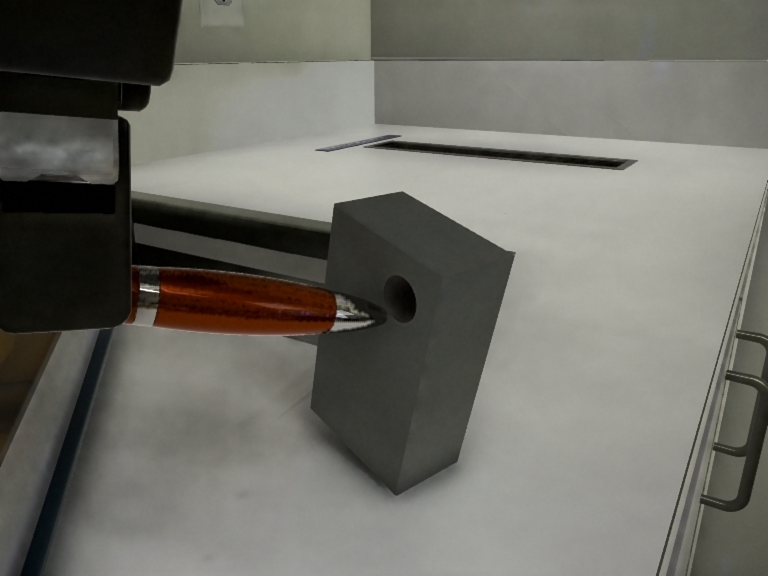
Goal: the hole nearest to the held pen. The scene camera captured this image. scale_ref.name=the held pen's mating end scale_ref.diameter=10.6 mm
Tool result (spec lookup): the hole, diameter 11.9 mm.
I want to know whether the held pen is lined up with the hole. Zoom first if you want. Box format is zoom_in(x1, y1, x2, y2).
zoom_in(250, 250, 470, 470)
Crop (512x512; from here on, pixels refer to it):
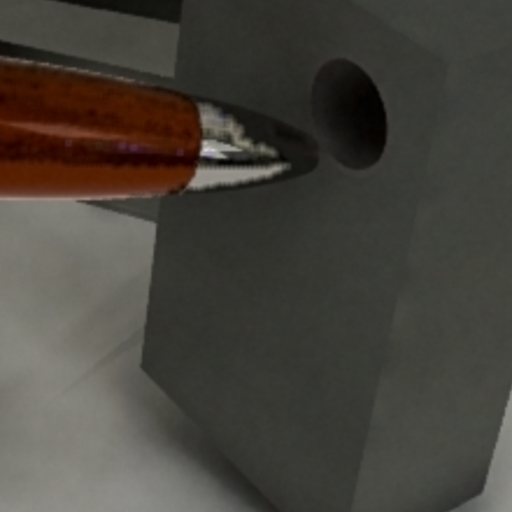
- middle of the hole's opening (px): (348, 114)
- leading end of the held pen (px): (312, 154)
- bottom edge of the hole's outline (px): (366, 169)
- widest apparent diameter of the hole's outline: 115 px
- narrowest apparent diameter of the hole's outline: 72 px
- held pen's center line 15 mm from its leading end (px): (180, 143)
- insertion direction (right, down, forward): [0.76, -0.23, 0.61]
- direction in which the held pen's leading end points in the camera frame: [0.87, 0.09, 0.49]
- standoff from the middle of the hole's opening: 3.3 mm
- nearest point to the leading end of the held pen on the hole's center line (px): (324, 122)
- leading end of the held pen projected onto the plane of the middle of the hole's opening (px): (336, 146)
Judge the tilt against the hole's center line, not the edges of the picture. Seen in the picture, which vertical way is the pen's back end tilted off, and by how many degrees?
Up, 20°
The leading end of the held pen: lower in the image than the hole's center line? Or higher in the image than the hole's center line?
lower
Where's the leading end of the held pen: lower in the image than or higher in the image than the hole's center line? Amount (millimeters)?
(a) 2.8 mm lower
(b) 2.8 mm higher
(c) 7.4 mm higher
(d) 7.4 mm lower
a
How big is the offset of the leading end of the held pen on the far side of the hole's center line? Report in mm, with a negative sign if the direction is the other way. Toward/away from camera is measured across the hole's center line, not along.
+3.5
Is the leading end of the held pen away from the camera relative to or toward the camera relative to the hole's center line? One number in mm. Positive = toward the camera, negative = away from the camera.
-3.5
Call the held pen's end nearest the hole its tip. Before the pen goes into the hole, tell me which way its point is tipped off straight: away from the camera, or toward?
Toward
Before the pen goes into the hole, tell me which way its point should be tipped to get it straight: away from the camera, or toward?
Away
